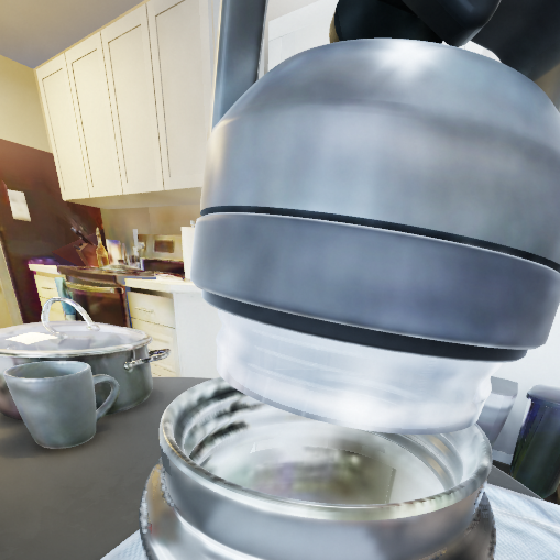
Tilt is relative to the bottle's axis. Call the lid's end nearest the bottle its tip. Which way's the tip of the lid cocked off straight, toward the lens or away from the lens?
Toward
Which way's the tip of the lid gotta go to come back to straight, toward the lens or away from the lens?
Away
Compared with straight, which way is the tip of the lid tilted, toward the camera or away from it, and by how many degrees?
Toward the camera, 2°
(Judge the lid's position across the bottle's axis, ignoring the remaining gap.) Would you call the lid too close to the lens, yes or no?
No
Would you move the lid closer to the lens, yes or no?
Yes
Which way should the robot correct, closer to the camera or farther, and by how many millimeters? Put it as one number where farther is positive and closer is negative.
-12.4 mm
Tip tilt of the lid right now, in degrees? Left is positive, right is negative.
+5°
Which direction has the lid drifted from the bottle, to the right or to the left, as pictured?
It has drifted to the right.
